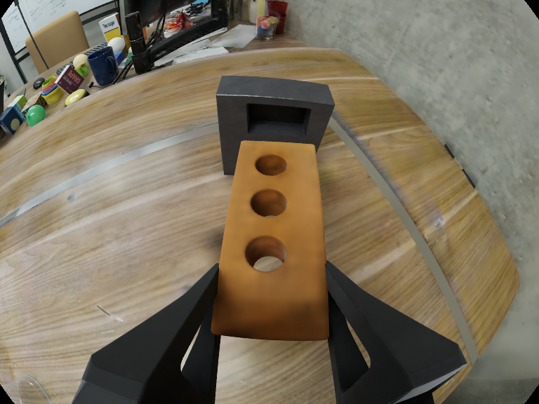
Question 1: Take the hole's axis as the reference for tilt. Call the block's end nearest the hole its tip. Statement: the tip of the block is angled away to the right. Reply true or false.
true

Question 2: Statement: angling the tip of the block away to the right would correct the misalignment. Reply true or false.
false

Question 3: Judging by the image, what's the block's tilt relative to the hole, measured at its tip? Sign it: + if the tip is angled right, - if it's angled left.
3°

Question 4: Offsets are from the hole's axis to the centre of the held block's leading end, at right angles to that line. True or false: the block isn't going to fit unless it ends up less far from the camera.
False

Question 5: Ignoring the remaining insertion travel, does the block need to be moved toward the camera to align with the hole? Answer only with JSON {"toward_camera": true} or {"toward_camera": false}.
{"toward_camera": false}

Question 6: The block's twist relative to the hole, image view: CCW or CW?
CCW

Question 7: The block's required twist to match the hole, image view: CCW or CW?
CW

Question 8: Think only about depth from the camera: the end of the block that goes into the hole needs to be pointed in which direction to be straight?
Toward the camera

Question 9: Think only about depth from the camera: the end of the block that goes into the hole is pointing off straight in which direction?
Away from the camera

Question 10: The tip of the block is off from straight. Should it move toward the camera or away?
toward
